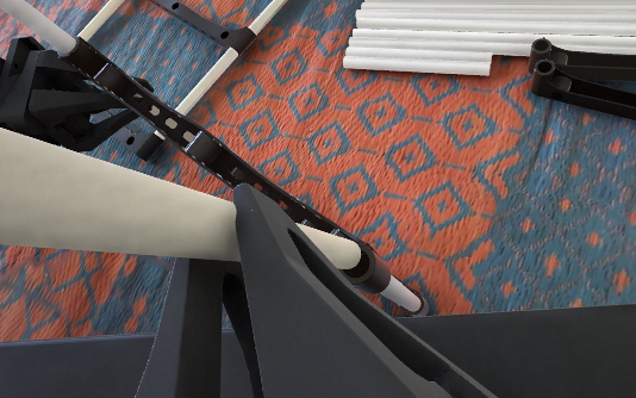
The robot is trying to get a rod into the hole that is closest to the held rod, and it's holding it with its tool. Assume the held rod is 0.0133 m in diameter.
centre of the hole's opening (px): (355, 263)
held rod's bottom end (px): (347, 254)
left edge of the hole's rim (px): (341, 264)
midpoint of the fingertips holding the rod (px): (230, 211)
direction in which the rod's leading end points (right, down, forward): [0.22, 0.19, 0.96]
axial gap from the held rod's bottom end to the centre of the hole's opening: 5 mm
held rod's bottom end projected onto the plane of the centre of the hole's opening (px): (350, 256)
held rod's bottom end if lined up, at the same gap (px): (352, 261)
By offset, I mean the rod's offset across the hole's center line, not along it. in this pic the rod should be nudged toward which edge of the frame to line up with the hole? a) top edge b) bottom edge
b
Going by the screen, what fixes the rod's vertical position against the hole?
Bring it lower
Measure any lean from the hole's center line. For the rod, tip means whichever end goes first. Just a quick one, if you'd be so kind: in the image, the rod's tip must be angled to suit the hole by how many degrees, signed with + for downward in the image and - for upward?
+9.5°
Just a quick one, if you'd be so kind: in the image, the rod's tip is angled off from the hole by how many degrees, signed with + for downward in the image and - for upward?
-9.5°
